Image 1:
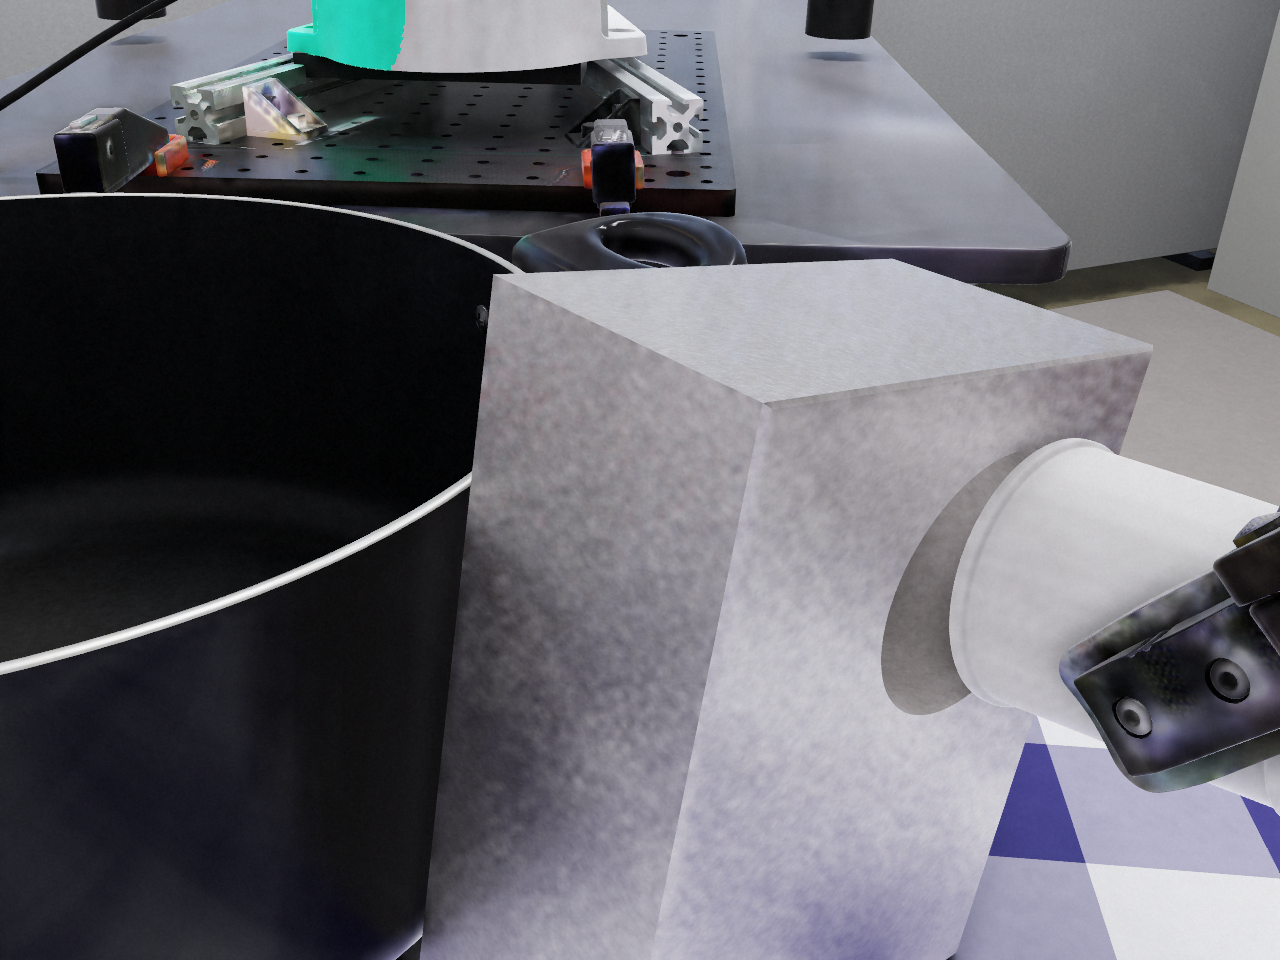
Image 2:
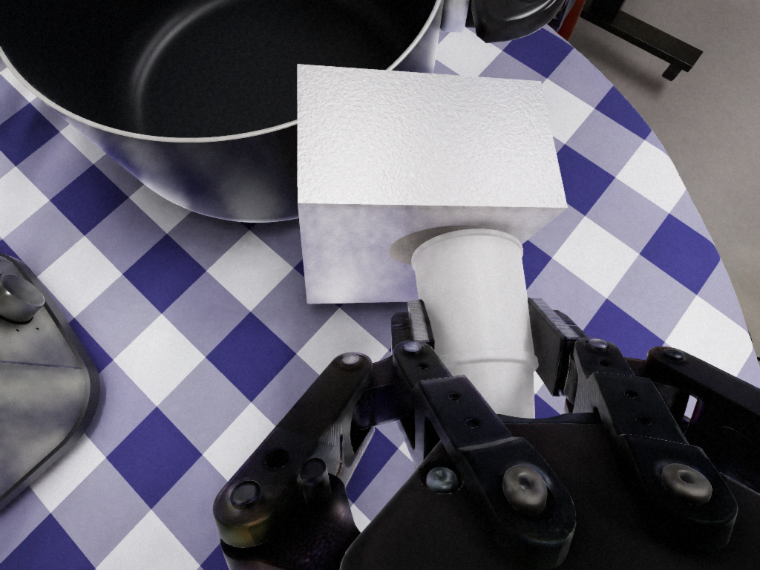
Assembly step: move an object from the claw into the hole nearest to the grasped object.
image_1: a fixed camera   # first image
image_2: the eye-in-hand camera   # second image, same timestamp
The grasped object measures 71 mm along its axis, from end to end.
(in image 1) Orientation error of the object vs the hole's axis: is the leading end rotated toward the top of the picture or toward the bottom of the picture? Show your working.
Leading end at (1041, 571)
10 mm back along its center line: (1097, 592)
If it were straight, that would be at (1097, 599)
The difference has a component of 6.7 px toward the top of the picture
At about 6.52 px/mm, that's 6.7 / 6.52 = 1.0 mm
Its rear end leans asin(1.0 / 10) = 6° that way, so its leading end points toward the bottom of the picture
=> down
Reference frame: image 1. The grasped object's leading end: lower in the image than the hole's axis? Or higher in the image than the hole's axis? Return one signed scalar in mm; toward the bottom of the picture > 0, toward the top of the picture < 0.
-6.2
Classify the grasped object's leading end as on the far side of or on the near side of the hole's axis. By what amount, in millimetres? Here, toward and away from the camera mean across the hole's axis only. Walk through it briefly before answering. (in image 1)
Image 1: leading end at (1041, 571), hole at (981, 585)
Image 2: leading end at (465, 256), hole at (444, 248)
Let g be the gap along the axis, d the offset away from image 1's camera, and s the offset downward in image 1
s ≈ -6.2 mm
In image 1 it looks 7.1 mm out along the axis: 0.9 g + 0.43 d + 0.01 s = 7.1
In image 2 it looks 8.4 mm across the axis (right is positive): 0.71 d - 0.7 s = 8.4
Solving: g = 5.2 mm, d = 5.7 mm
=> 5.7 mm to the far side
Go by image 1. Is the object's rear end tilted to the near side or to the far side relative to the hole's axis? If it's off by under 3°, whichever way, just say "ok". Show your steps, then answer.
If it were straight, the object would be seen about 66° from end-on
It's seen about 60° from end-on
Its rear end leans 66 - 60 = 6° to the near side, so its leading end points to the far side
=> near side
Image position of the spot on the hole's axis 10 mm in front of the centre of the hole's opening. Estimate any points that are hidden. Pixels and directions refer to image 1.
(1035, 613)
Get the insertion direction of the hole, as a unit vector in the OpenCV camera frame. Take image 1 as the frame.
[-0.64, -0.38, 0.66]
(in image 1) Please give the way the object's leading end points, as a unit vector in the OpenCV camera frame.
[-0.61, -0.26, 0.75]
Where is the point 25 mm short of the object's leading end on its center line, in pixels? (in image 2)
(472, 311)
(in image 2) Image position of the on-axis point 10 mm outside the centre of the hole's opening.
(447, 270)
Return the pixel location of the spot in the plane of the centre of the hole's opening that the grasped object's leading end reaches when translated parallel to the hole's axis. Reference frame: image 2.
(464, 245)
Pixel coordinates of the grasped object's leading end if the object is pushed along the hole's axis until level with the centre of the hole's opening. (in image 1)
(1013, 558)
